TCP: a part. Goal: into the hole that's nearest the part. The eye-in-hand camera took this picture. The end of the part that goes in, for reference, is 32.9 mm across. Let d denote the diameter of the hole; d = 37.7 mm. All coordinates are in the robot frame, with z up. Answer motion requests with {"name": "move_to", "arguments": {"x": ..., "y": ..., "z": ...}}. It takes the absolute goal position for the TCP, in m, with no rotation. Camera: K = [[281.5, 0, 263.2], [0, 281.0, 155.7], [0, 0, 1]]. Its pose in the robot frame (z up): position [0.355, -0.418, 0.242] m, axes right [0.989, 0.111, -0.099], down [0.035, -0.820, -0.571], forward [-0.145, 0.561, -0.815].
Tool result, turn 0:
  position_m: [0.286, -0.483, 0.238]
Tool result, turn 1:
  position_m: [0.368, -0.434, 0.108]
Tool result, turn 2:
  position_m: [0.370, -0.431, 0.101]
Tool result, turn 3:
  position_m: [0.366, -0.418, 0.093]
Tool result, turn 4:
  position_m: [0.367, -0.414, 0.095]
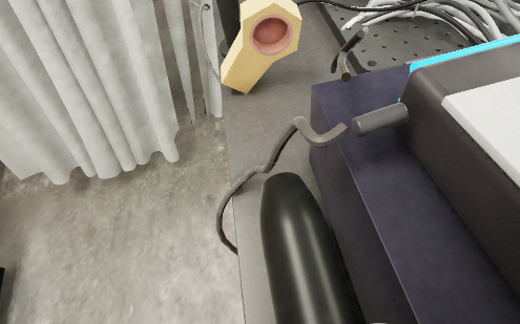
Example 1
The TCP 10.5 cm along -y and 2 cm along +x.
{"name": "move_to", "arguments": {"x": 0.387, "y": -0.519, "z": 0.095}}
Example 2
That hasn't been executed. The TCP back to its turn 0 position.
{"name": "move_to", "arguments": {"x": 0.286, "y": -0.483, "z": 0.238}}
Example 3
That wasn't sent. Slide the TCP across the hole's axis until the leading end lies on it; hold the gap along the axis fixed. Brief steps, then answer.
Now at [0.367, -0.414, 0.095]
Move by [0.015, 0.003, -0.002]
x: 0.367 + 0.015 = 0.382
y: -0.414 + 0.003 = -0.411
z: 0.095 - 0.002 = 0.093
Answer: {"name": "move_to", "arguments": {"x": 0.382, "y": -0.411, "z": 0.093}}
